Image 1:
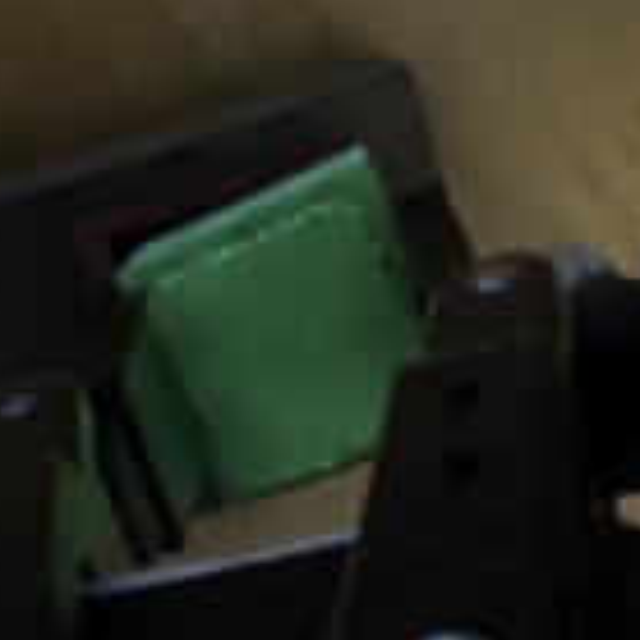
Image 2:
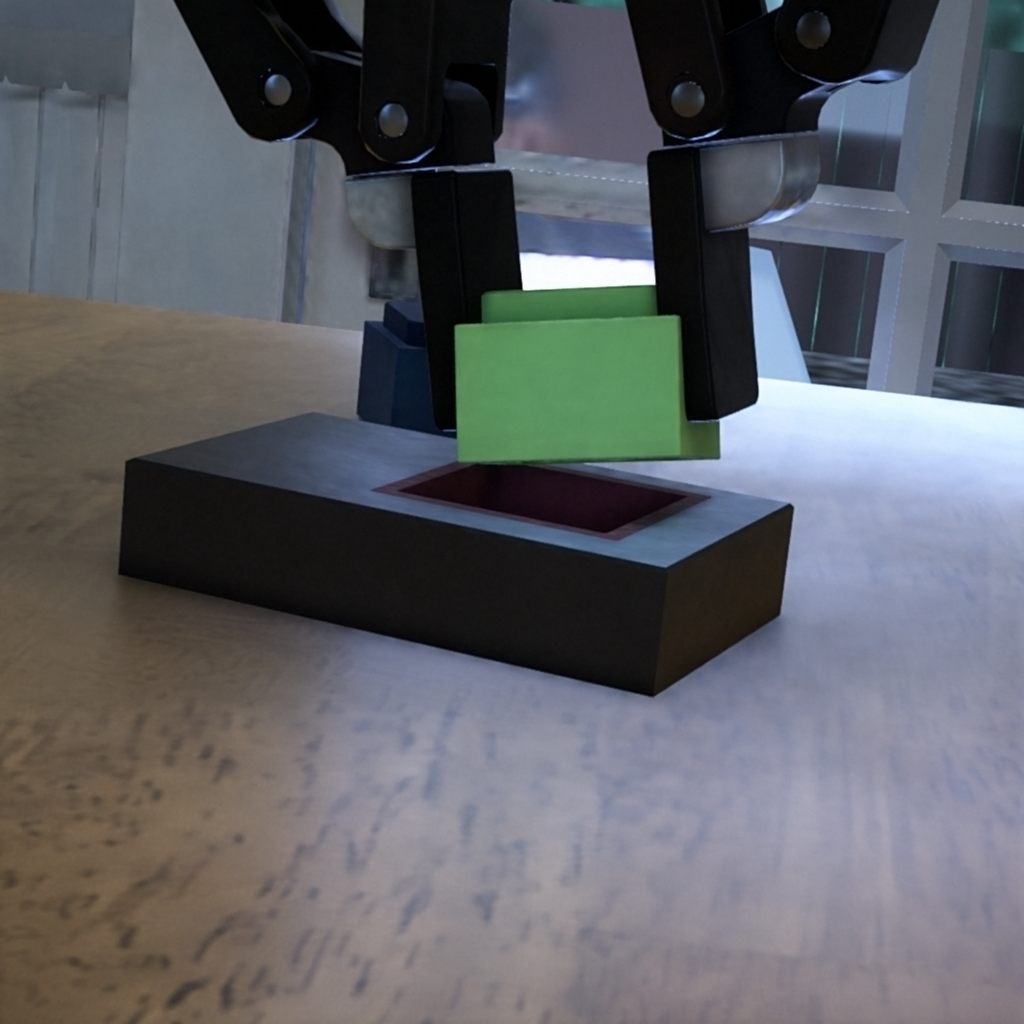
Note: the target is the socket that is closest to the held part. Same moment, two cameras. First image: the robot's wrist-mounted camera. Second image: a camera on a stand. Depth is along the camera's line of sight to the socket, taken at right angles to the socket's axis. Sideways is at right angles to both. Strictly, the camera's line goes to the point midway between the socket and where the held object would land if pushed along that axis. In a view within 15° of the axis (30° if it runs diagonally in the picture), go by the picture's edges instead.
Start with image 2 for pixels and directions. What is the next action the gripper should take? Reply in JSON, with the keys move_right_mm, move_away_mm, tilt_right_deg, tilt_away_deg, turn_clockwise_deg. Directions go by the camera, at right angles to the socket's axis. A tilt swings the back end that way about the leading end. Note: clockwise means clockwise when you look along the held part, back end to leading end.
{"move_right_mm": -6.3, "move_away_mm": 1.6, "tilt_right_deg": 7, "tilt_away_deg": -13, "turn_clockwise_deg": 9}
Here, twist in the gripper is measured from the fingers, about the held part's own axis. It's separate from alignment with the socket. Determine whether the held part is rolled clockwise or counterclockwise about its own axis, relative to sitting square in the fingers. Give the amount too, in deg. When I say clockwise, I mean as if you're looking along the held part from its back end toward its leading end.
9° counterclockwise
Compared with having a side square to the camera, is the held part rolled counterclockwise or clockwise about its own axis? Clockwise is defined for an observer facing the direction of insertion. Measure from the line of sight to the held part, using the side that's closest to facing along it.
clockwise
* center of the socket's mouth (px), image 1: (250, 312)
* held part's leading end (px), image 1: (303, 304)
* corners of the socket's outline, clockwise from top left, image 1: (96, 239), (333, 163), (395, 376), (169, 452)
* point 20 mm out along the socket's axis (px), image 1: (276, 363)
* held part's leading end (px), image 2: (593, 461)
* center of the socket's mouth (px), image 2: (545, 493)
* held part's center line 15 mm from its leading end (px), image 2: (590, 356)
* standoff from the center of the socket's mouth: 5.8 mm
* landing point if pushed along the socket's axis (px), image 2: (588, 500)
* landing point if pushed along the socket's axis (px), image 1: (294, 291)
